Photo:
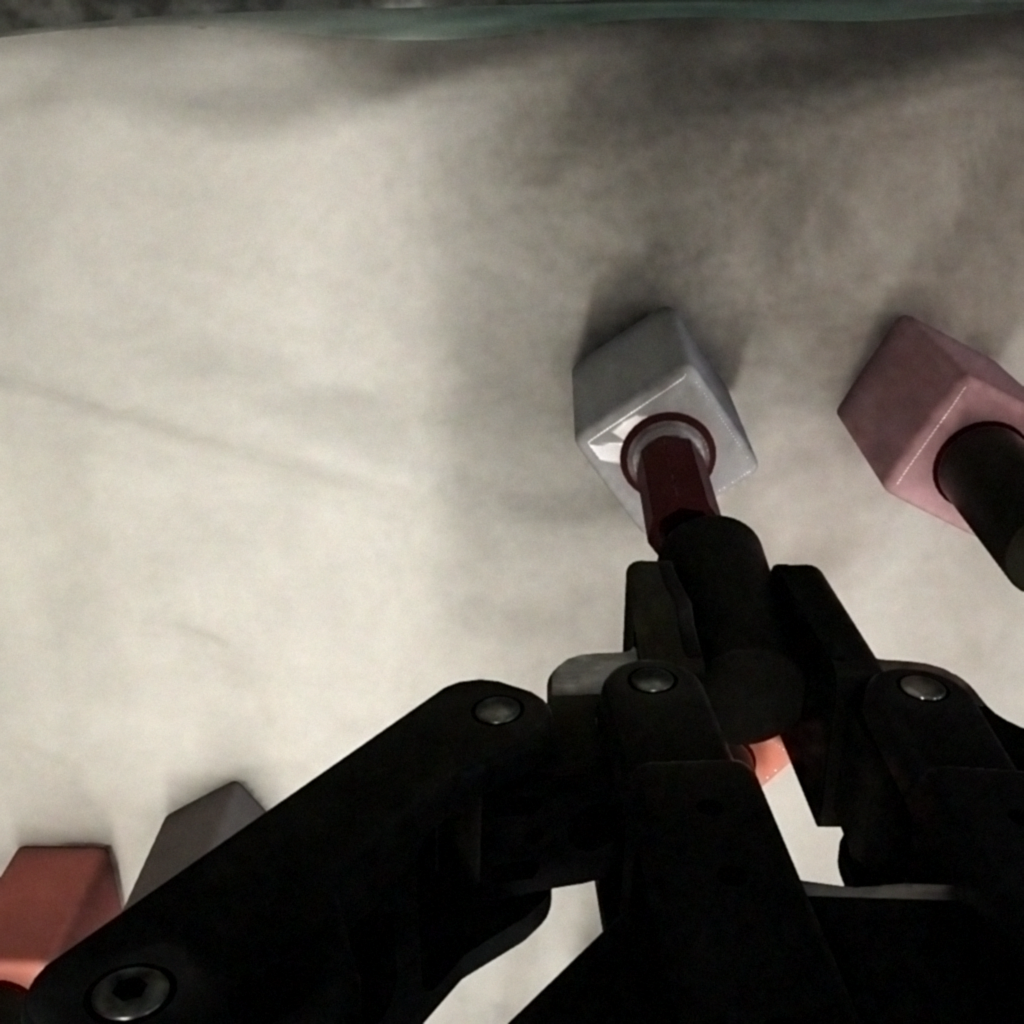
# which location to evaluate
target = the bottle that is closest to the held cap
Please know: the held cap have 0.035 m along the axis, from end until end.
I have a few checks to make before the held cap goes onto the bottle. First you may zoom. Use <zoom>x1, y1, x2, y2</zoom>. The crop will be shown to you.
<zoom>570, 450, 880, 760</zoom>
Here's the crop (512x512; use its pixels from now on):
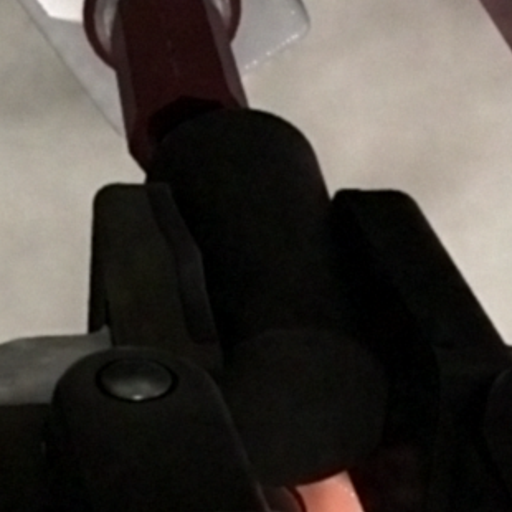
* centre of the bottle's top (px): (191, 138)
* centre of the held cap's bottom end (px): (231, 181)
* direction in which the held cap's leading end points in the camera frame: [0.02, -0.50, 0.87]
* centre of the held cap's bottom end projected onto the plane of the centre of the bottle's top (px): (222, 147)
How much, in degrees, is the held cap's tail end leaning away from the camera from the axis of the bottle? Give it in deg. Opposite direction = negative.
4
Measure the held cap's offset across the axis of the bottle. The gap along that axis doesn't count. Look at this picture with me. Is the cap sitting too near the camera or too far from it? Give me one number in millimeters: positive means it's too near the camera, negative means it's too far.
-1.8 mm
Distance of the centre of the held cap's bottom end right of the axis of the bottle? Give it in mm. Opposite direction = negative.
2.7
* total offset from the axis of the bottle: 3.3 mm
